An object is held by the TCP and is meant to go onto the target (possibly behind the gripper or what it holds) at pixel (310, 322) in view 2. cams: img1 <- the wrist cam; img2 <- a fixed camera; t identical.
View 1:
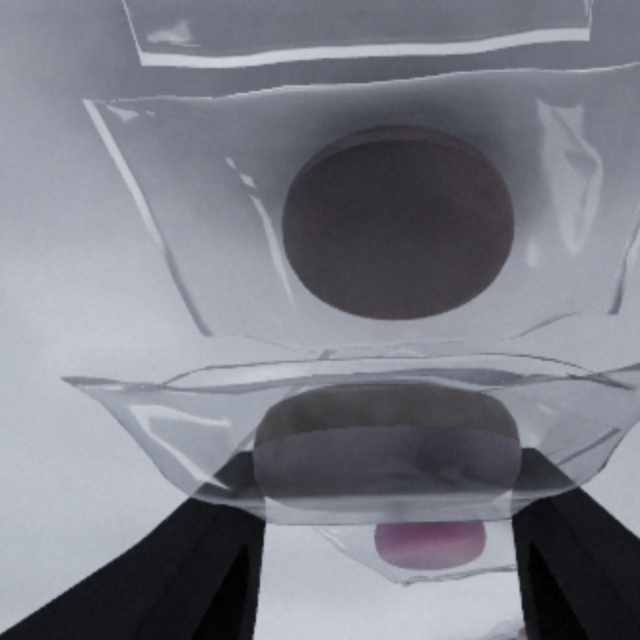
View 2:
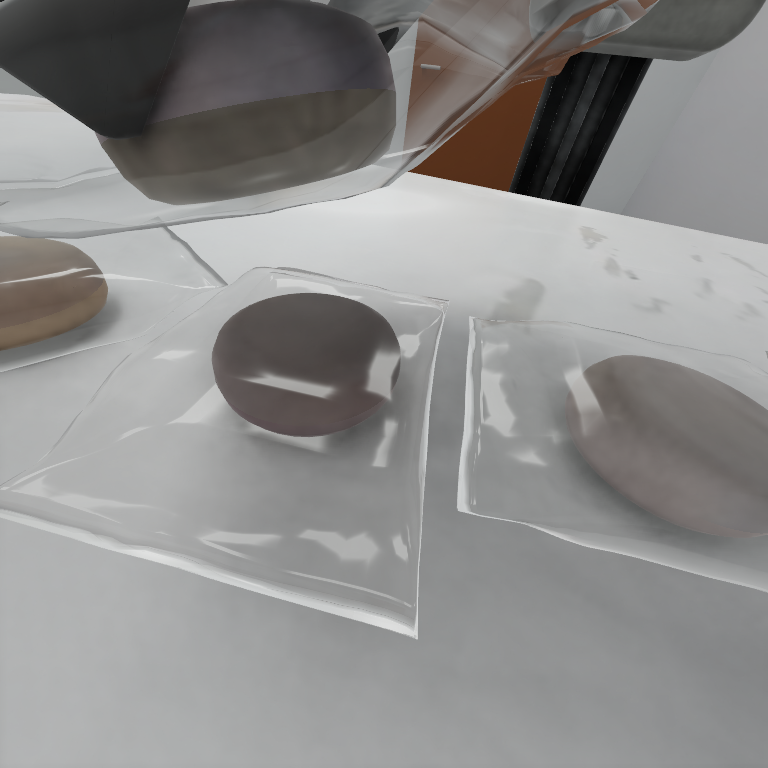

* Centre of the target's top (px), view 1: (400, 270)
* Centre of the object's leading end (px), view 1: (385, 397)
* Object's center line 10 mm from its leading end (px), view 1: (386, 459)
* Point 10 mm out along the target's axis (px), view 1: (402, 316)
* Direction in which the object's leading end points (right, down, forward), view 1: [-0.02, -0.95, 0.32]
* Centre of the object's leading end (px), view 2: (279, 194)
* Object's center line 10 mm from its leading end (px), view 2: (254, 117)
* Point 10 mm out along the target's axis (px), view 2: (307, 276)
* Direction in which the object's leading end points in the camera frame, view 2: [0.15, 0.76, 0.63]
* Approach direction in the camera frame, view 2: [-0.11, 0.72, 0.69]
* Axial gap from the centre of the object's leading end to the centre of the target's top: 22.0 mm
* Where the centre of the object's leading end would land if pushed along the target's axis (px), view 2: (293, 309)
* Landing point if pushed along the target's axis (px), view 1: (382, 291)

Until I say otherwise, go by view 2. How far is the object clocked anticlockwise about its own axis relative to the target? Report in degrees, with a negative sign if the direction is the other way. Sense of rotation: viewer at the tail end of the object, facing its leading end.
-1.7

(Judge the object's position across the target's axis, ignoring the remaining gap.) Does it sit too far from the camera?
Yes.

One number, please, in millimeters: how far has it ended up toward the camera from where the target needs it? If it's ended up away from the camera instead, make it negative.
-5.6 mm

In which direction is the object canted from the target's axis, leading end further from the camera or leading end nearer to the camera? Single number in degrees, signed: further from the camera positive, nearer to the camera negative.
-7.9

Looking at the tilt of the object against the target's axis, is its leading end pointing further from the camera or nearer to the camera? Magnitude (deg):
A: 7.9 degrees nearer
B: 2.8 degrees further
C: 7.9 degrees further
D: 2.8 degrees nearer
A

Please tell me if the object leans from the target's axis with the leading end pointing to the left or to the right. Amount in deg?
13.5 degrees right

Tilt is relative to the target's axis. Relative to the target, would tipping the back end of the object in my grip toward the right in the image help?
Yes

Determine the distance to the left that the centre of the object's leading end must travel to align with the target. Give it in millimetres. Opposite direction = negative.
-3.4

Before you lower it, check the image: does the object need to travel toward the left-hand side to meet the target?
No
